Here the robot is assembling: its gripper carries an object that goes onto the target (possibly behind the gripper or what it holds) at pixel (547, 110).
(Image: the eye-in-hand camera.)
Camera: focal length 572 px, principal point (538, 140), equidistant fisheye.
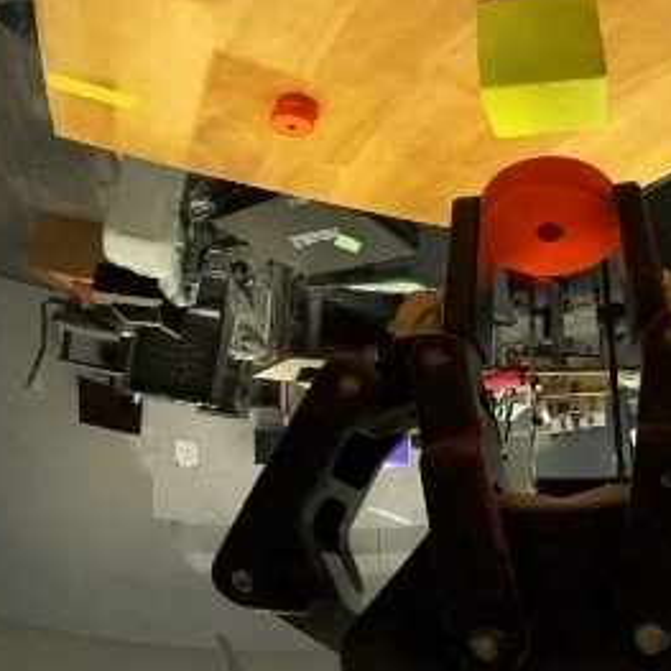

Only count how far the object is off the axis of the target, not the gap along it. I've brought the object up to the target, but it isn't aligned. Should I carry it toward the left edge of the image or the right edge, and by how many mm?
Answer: The right edge, 2 mm
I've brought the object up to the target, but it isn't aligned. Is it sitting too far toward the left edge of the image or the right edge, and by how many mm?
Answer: The left edge, 2 mm
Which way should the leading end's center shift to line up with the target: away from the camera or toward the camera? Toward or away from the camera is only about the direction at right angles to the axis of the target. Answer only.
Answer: Toward
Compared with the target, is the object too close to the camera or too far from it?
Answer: Too far
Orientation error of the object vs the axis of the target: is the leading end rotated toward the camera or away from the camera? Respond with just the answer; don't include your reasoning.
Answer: Away
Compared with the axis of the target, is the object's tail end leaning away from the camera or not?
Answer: No
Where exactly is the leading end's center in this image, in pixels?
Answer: (549, 204)
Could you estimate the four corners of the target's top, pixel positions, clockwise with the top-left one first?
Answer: (478, 90), (608, 76), (607, 128), (495, 140)
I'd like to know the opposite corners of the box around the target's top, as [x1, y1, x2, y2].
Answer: [478, 76, 608, 140]
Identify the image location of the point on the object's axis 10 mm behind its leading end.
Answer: (550, 233)
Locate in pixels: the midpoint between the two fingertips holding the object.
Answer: (549, 209)
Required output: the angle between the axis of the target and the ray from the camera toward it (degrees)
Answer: 59
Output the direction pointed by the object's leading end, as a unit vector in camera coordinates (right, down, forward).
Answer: [-0.03, -0.65, 0.76]
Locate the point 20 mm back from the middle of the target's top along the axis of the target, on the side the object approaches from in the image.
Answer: (553, 175)
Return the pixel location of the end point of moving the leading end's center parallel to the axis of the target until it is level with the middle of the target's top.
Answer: (541, 115)
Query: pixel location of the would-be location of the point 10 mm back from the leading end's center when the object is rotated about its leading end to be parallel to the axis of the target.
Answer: (551, 240)
